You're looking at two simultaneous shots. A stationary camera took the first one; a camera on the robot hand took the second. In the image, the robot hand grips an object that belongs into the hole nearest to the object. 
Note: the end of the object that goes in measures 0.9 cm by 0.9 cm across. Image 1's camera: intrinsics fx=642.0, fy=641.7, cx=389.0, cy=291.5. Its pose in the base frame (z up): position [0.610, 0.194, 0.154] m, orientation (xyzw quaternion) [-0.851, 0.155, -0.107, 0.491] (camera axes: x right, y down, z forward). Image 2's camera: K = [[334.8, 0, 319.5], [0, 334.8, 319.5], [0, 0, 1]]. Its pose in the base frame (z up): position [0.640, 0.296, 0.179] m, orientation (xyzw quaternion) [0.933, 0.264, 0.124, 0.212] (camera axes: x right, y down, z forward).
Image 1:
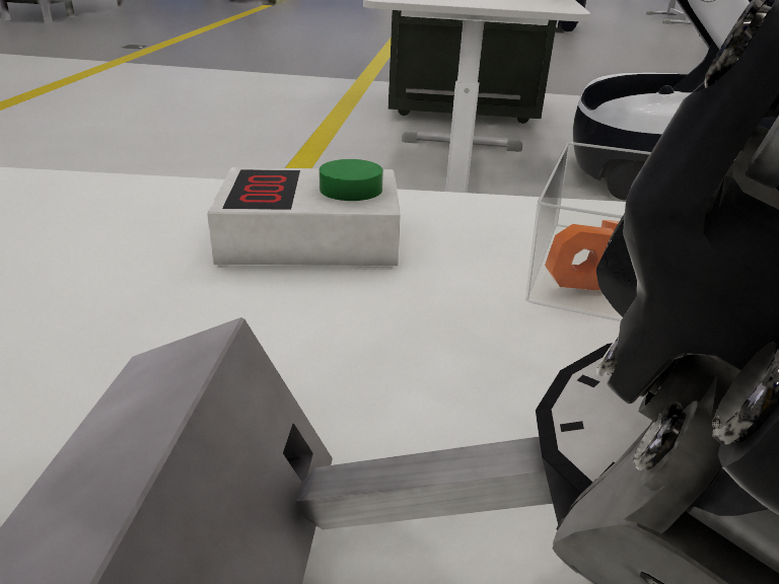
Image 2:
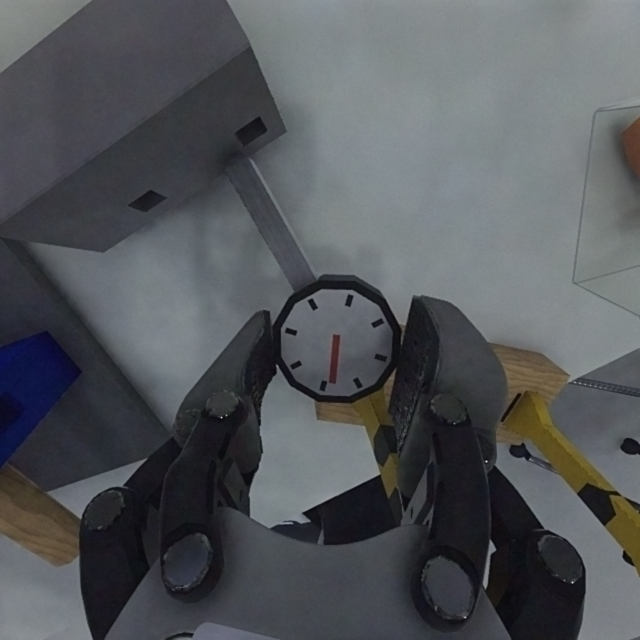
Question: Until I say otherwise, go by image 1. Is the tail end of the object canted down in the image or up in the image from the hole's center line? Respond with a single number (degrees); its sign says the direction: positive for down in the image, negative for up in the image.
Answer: 7

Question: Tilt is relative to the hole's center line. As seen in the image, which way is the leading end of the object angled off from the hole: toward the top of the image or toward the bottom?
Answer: top

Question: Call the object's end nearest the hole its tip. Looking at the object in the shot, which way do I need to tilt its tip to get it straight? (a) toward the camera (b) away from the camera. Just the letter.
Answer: b

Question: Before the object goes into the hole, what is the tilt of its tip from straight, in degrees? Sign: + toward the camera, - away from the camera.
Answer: +4°

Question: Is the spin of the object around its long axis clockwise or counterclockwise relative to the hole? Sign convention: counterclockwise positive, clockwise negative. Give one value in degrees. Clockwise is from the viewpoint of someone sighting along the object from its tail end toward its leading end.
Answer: 3

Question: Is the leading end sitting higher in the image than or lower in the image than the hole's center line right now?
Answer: lower

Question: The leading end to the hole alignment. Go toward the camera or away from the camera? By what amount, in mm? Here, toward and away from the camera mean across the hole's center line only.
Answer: 4.0 mm away
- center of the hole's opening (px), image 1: [298, 453]
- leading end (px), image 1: [301, 500]
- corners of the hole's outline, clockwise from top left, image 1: [293, 422], [313, 453], [304, 485], [282, 453]
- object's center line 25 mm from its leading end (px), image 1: [418, 485]
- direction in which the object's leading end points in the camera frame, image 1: [-0.95, 0.19, 0.23]
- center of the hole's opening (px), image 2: [251, 132]
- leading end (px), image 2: [233, 155]
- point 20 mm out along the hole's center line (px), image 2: [282, 187]
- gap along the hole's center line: 0.5 mm
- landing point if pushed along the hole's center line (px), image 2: [232, 154]
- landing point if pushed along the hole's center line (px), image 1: [299, 500]

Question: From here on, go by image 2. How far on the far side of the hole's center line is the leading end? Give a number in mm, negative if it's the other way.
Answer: 5.4

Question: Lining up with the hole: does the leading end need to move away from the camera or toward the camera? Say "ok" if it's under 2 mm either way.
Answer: toward
